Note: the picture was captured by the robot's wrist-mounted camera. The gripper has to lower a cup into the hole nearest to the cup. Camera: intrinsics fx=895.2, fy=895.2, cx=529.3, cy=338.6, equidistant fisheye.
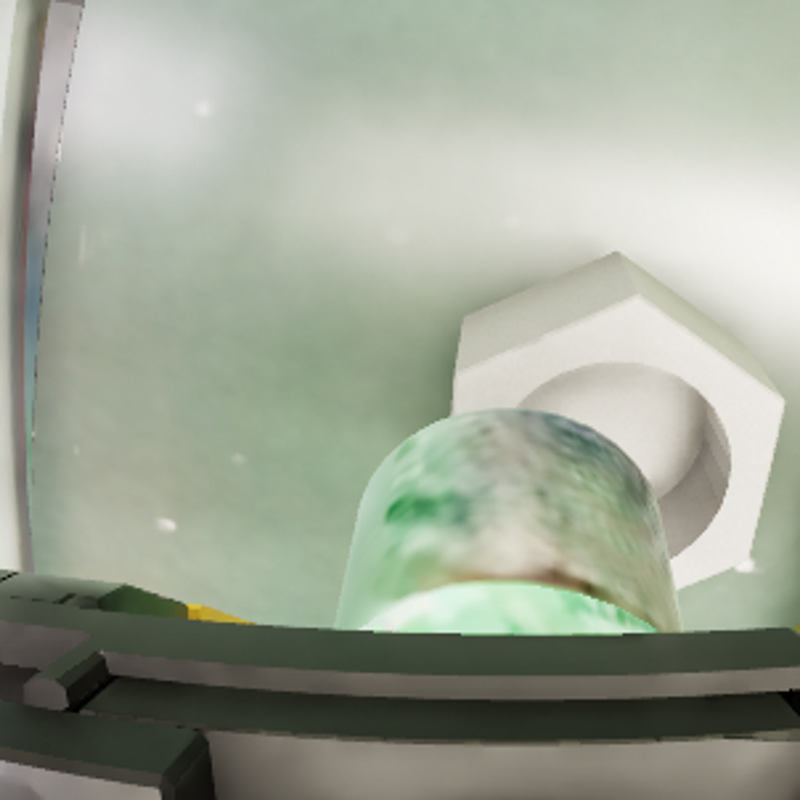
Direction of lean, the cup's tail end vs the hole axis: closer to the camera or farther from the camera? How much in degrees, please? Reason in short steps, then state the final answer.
Leading end at [509, 541]
20 mm back along its center line: [508, 607]
If it were straight, that would be at [509, 604]
The difference has a component of 3.2 px farther from the camera
At about 4.77 px/mm, that's 3.2 / 4.77 = 0.7 mm
Its tail end leans asin(0.7 / 20) = 2° that way, so its leading end points closer to the camera
Answer: 2 degrees farther

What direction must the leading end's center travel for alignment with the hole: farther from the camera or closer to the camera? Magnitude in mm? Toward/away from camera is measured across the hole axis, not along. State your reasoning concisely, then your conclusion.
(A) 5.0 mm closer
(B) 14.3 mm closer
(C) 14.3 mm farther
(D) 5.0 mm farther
Leading end at [509, 541], hole at [611, 476]
Gap along the axis ≈ 47.0 mm
Pushed straight in, it lands at [509, 434]
Its miss has a component of 53.7 px closer to the camera
Scale that way ≈ 3.76 px/mm
Offset = 53.7 / 3.76 = 14.3 mm
Answer: C

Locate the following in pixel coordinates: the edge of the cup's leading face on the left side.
[360, 555]

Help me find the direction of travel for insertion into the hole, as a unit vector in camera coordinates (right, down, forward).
[-0.02, -0.33, 0.94]

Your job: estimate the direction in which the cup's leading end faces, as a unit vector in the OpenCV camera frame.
[-0.02, -0.36, 0.93]

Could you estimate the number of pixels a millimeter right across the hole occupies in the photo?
4.2

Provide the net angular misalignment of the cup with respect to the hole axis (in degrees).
2
